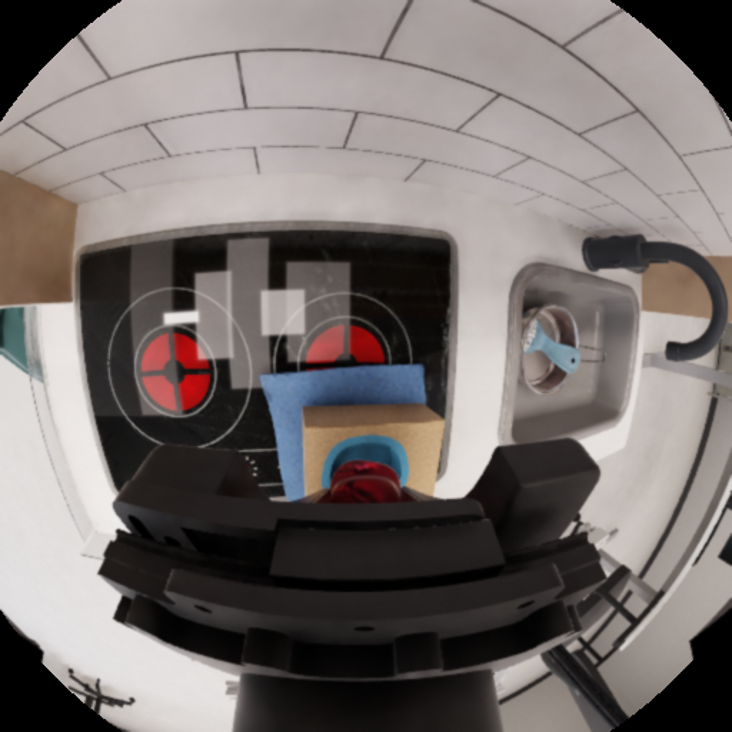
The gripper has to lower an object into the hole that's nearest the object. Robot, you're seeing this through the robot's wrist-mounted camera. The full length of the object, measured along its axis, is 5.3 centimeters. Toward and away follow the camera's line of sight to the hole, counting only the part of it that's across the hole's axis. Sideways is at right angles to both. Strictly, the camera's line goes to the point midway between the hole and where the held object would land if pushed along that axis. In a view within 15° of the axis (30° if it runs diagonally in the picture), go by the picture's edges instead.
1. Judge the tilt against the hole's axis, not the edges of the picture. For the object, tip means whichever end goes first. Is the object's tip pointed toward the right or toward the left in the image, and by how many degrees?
Toward the right, 15°

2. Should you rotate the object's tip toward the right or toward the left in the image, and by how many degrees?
Toward the left, 15°

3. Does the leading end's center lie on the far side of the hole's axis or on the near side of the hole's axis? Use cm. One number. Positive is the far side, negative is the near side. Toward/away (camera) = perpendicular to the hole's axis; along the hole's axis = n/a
0.21

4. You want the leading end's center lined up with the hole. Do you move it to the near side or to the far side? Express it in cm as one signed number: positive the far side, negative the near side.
-0.21

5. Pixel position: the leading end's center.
(364, 485)

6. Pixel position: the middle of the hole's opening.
(366, 475)

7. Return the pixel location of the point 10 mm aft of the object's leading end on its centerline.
(364, 496)

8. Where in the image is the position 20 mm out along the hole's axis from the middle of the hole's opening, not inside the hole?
(375, 493)

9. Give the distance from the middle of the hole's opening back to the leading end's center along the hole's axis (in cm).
0.56 cm

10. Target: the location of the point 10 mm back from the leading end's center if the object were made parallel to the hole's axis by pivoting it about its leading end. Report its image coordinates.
(368, 494)

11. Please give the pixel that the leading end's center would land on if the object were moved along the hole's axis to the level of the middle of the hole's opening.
(362, 480)

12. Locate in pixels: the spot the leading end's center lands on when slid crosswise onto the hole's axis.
(368, 480)
